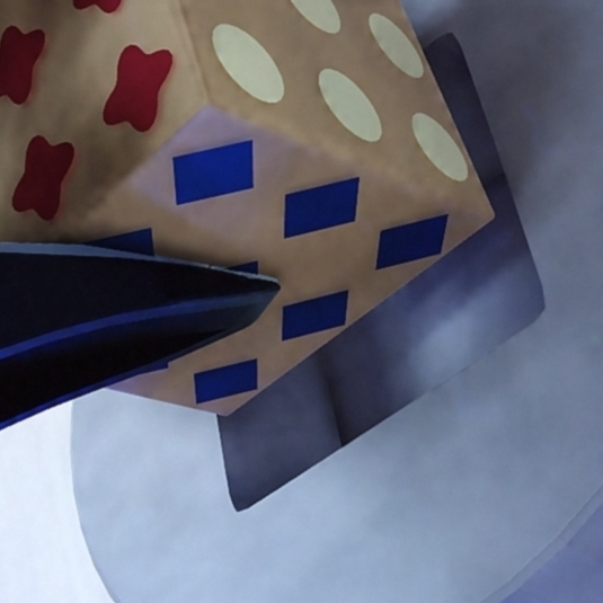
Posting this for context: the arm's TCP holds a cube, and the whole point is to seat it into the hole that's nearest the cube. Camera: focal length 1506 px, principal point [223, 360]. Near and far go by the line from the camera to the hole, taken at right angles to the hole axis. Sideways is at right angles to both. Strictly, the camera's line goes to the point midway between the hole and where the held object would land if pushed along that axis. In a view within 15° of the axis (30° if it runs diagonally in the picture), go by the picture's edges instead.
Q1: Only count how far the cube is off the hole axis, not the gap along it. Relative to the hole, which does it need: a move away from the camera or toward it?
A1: toward
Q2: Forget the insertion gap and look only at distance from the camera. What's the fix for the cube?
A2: Move it toward the camera.
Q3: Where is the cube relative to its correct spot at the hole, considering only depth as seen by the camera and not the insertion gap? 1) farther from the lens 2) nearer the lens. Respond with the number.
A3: 1
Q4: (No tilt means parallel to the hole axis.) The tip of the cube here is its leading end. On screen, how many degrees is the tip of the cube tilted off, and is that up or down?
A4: 9°, up
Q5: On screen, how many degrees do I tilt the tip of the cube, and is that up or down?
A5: 9°, down
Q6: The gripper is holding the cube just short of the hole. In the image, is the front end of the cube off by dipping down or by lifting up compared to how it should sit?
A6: up
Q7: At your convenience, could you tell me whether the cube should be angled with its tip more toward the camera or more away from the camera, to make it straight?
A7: Toward
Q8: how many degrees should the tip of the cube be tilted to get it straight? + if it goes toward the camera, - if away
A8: +9°
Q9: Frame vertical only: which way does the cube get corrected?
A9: Toward the bottom
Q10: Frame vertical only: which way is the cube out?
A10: Toward the top
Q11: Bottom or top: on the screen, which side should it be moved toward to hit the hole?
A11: bottom
